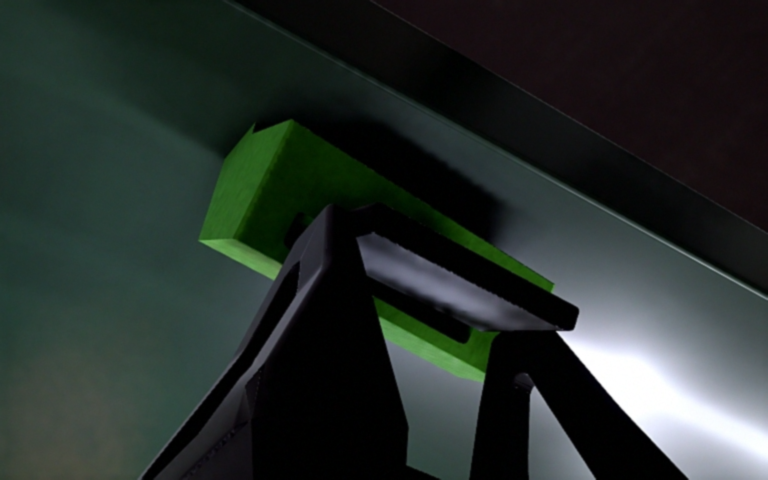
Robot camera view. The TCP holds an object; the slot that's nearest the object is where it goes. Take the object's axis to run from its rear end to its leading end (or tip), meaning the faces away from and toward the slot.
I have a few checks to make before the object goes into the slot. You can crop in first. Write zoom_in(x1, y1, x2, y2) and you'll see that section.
zoom_in(220, 80, 560, 420)
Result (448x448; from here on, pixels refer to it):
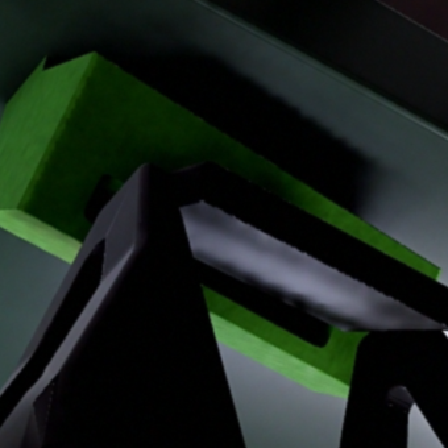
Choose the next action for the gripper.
Tilt the object's rear end 5 degrees down in the image, pivoting on its leading end. Twist it 2 degrees clockwise, as seen from its rear end. Shift the object 2 mm towards the camera. Then slide it straight in.
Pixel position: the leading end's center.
x=237, y=263
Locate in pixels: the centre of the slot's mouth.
x=219, y=266
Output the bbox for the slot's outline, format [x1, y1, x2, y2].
[80, 171, 341, 351]
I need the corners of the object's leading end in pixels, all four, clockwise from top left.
x=118, y=186, x=355, y=305, x=346, y=333, x=105, y=216
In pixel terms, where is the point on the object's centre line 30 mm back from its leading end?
x=332, y=251
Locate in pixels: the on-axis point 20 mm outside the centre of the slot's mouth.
x=279, y=269
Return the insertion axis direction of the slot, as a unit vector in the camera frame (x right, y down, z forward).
[-0.48, 0.02, 0.88]
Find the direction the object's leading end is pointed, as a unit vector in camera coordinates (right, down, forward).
[-0.46, 0.10, 0.88]
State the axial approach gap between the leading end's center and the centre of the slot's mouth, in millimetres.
3 mm
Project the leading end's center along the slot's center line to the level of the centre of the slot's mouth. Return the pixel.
x=230, y=263
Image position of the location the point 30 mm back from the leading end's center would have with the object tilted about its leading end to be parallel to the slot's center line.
x=336, y=268
